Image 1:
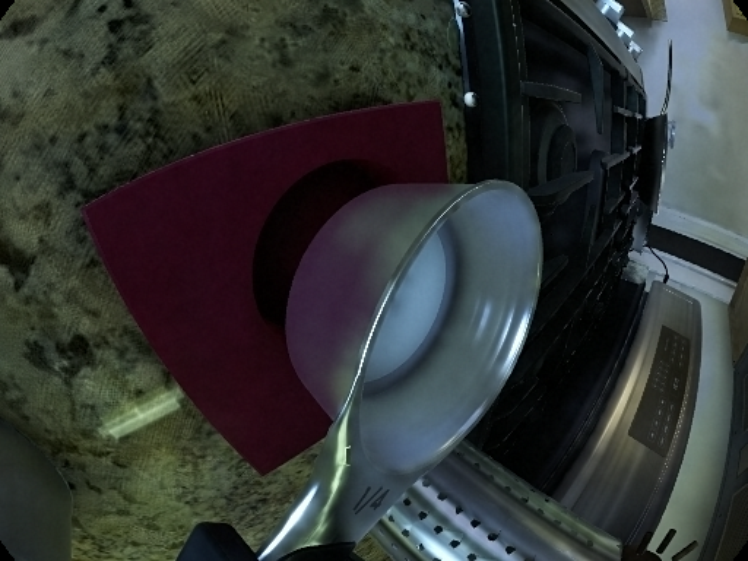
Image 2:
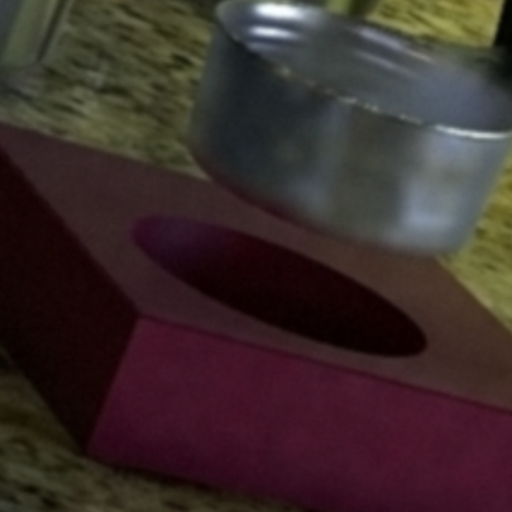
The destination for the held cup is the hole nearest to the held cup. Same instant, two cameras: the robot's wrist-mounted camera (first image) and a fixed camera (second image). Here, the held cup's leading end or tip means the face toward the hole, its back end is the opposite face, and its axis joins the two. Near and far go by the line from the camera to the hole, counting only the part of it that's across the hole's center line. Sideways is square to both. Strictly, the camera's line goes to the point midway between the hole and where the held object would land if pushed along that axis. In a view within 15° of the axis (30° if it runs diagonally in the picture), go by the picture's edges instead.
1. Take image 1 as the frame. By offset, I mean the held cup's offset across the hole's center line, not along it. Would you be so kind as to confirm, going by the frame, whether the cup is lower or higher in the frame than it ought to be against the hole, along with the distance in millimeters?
Lower, 3.9 mm
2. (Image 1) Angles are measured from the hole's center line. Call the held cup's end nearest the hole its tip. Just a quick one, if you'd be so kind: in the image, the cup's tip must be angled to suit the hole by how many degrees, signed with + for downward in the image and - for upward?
-4°
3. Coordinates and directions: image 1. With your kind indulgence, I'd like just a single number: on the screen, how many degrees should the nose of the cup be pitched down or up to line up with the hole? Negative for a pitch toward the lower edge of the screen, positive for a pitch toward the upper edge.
+4°
